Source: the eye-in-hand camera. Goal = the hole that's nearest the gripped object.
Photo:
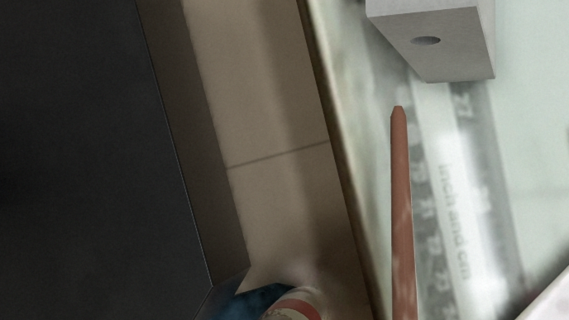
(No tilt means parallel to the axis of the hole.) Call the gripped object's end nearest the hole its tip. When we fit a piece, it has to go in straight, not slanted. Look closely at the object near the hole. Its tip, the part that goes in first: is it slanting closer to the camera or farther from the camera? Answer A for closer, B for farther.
B
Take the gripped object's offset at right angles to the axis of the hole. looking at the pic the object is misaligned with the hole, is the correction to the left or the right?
to the right
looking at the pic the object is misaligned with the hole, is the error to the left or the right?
to the left
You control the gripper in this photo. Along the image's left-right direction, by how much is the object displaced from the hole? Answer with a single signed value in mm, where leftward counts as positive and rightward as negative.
+5.5 mm
